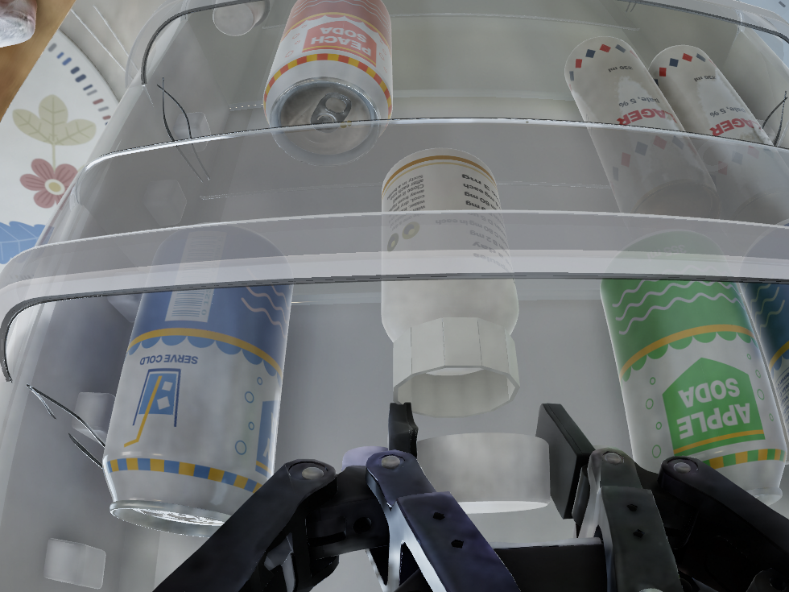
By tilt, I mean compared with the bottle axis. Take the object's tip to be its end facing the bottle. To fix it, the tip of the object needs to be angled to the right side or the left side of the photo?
It needs to be angled to the left side.
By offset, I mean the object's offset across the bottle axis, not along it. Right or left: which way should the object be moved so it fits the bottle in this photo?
left
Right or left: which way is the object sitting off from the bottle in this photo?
right
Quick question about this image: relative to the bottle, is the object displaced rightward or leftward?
It's displaced rightward.
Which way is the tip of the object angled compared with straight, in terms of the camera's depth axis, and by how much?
Toward the camera, 6°
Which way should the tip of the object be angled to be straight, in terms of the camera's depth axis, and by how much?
Away from the camera, 6°
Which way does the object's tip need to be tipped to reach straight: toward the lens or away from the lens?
Away from the lens, by 6°.
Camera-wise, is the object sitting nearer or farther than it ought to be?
farther
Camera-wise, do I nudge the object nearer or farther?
nearer
